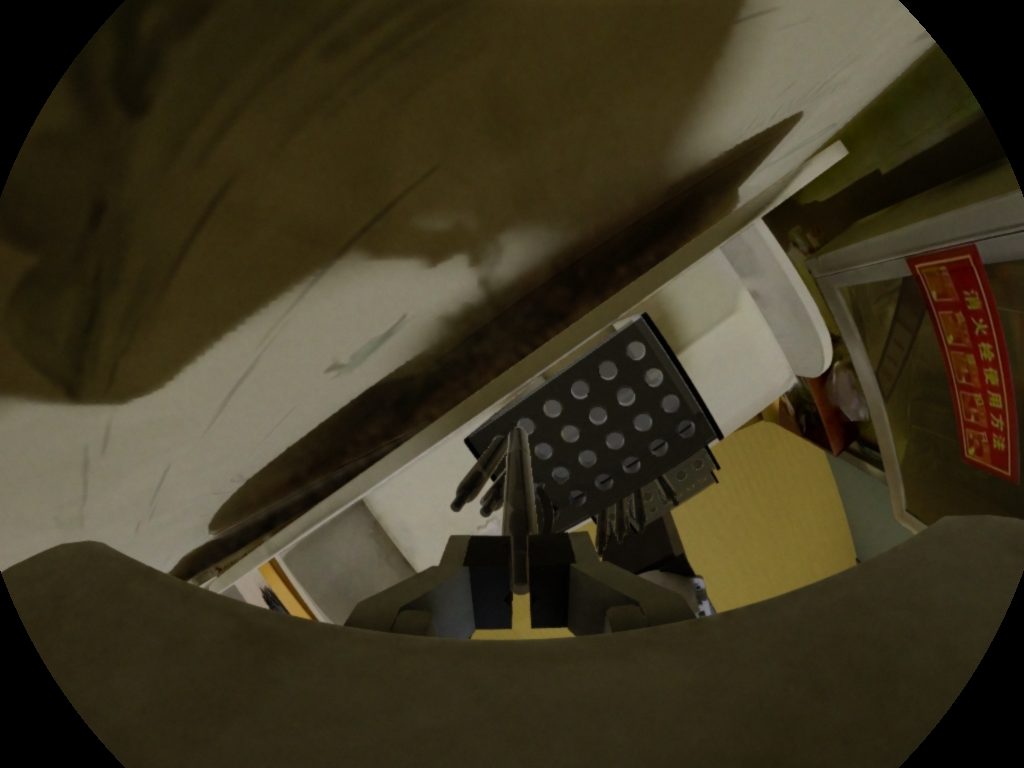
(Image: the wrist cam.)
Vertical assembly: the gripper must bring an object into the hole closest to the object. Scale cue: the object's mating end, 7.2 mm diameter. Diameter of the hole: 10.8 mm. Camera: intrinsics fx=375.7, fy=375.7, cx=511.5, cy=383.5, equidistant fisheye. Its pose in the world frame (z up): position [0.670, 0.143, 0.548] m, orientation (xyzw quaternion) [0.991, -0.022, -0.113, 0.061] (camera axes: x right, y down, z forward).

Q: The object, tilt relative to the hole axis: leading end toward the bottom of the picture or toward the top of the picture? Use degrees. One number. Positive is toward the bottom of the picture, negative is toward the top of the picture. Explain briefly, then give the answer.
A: Leading end at [517, 428]
50 mm back along its center line: [518, 457]
If it were straight, that would be at [495, 455]
The difference has a component of 1.1 px toward the bottom of the picture
At about 2.08 px/mm, that's 1.1 / 2.08 = 0.5 mm
Its back end leans asin(0.5 / 50) = 1° that way, so its leading end points toward the top of the picture
Answer: -1
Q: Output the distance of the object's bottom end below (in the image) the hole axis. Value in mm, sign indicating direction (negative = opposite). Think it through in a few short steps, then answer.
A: Leading end at [517, 428], hole at [525, 426]
Gap along the axis ≈ 15.7 mm
Pushed straight in, it lands at [523, 422]
Its miss has a component of 3.8 px toward the top of the picture
Scale that way ≈ 1.56 px/mm
Offset = 3.8 / 1.56 = 2.4 mm
Answer: -2.4
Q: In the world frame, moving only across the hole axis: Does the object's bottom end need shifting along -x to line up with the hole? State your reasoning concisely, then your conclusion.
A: Move right ≈ 1.6 mm, along [1.00, -0.06, 0.00]
Move toward the bottom of the picture ≈ 2.4 mm, along [-0.06, -1.00, 0.00]
x: 1.6 × 1.0 + 2.4 × -0.06 = 1.5 mm
Answer: no
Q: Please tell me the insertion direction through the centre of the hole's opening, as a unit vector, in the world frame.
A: [0.00, 0.00, -1.00]
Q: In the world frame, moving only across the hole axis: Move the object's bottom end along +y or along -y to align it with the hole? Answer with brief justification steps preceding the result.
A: Move right ≈ 1.6 mm, along [1.00, -0.06, 0.00]
Move toward the bottom of the picture ≈ 2.4 mm, along [-0.06, -1.00, 0.00]
y: 1.6 × -0.06 + 2.4 × -1.0 = -2.5 mm
Answer: -y
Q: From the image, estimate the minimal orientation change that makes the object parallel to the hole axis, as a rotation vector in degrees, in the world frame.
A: [-1, -12, 0]
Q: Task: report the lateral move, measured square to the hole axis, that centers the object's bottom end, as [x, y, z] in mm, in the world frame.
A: [1.5, -2.5, 0.0]
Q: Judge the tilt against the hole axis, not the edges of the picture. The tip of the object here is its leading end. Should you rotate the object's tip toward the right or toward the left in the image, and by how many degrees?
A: Toward the right, 12°
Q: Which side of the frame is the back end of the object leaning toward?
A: Right
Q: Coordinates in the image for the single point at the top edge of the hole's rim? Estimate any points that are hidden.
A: [525, 418]
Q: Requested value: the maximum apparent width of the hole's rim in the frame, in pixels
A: 18 px
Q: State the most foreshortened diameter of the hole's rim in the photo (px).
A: 17 px
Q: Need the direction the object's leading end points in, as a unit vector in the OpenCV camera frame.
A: [0.01, -0.14, 0.99]
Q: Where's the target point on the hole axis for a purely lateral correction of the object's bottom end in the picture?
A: [520, 433]
